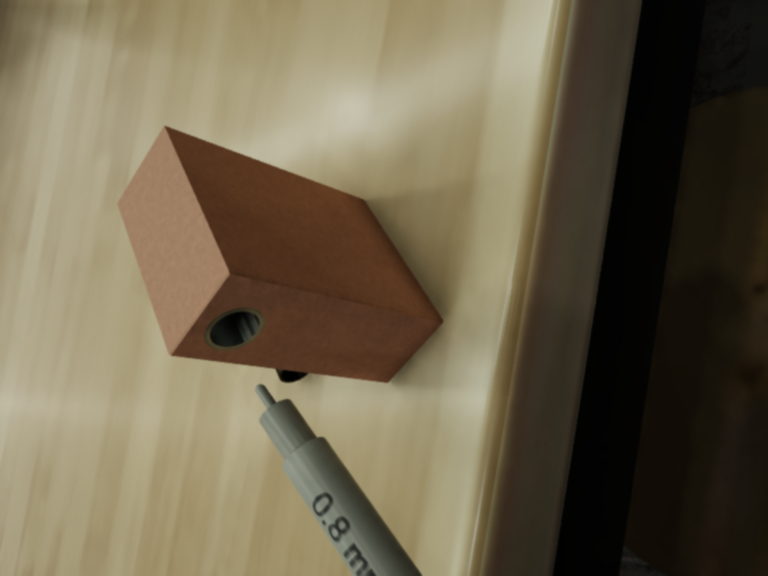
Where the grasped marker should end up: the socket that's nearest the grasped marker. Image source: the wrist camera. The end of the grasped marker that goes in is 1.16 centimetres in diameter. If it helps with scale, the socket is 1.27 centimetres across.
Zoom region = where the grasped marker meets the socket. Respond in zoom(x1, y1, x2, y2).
zoom(150, 276, 450, 576)
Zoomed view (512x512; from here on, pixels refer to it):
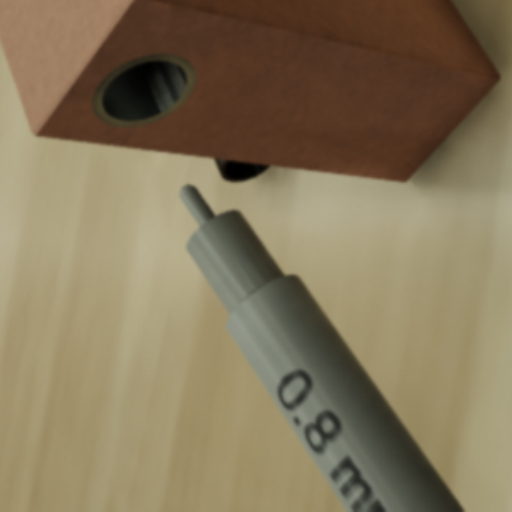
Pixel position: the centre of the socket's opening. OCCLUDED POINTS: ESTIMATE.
(145, 91)
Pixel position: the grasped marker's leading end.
(183, 186)
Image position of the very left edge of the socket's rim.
(103, 108)
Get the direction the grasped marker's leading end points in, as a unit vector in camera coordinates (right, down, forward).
[-0.58, -0.69, 0.44]
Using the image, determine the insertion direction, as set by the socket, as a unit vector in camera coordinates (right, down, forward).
[-0.42, -0.69, 0.58]
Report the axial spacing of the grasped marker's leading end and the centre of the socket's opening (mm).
16.2 mm
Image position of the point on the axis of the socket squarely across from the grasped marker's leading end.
(181, 177)
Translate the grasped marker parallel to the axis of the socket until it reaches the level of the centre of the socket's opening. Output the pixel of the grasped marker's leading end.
(147, 101)
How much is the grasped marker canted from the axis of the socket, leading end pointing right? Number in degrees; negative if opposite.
-10
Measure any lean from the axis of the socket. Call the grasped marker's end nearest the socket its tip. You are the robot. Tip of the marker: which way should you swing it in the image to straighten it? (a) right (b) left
a
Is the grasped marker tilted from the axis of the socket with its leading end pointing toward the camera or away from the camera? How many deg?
Toward, 7°
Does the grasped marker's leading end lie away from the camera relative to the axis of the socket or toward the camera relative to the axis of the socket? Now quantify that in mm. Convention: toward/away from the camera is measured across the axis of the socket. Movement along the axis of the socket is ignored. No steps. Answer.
Away, 2.4 mm
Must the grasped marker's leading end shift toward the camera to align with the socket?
Yes
